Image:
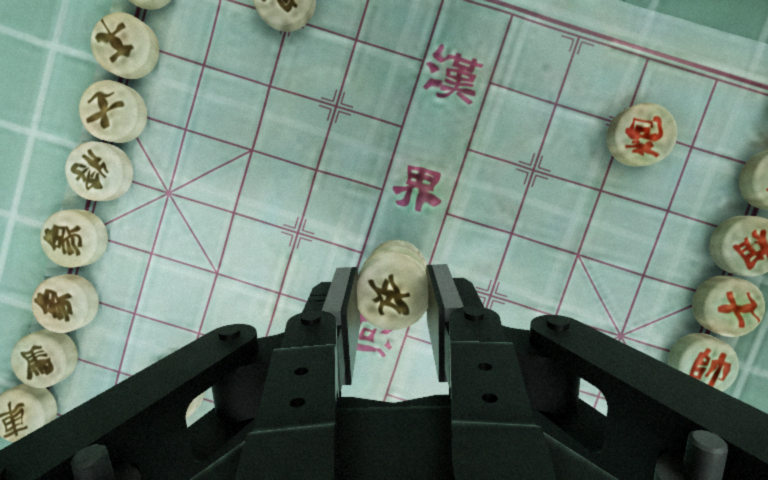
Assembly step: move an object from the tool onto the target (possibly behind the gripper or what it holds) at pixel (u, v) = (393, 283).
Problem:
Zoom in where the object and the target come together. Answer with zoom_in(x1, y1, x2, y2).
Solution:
zoom_in(310, 210, 440, 340)
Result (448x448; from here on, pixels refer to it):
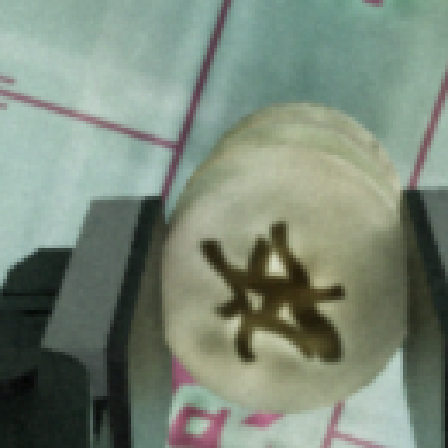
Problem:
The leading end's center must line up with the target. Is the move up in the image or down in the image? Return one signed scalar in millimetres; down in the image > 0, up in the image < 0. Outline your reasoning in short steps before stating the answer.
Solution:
Leading end at [283, 262], target at [287, 252]
Gap along the axis ≈ 4.4 mm
Pushed straight on, it lands at [284, 254]
Its miss has a component of 1.8 px down in the image
Scale that way ≈ 9.56 px/mm
Offset = 1.8 / 9.56 = 0.2 mm
Final answer: -0.2
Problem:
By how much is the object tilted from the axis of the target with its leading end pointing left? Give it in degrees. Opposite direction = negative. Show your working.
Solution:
Leading end at [283, 262]
10 mm back along its center line: [284, 296]
If it were straight, that would be at [282, 282]
The difference has a component of 2.4 px right
At about 10.6 px/mm, that's 2.4 / 10.6 = 0.2 mm
Its rear end leans asin(0.2 / 10) = 1° that way, so its leading end points left
Final answer: 1
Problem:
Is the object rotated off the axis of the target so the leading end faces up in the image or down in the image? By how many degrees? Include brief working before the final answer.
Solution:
Leading end at [283, 262]
10 mm back along its center line: [284, 296]
If it were straight, that would be at [282, 282]
The difference has a component of 13.9 px down in the image
At about 10.44 px/mm, that's 13.9 / 10.44 = 1.3 mm
Its rear end leans asin(1.3 / 10) = 7° that way, so its leading end points up in the image
Final answer: Up, 7°
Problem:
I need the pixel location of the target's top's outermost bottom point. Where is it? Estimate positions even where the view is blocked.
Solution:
[287, 370]
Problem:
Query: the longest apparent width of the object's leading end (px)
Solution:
248 px
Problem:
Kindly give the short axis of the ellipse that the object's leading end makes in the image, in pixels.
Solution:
235 px
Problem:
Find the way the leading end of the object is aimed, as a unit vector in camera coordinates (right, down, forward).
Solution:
[0.01, -0.22, 0.98]
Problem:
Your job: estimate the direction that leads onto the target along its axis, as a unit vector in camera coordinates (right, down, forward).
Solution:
[0.03, -0.09, 1.00]
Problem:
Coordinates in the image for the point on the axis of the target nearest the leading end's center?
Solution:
[286, 260]
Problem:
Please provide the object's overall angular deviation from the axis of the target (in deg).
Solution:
8°
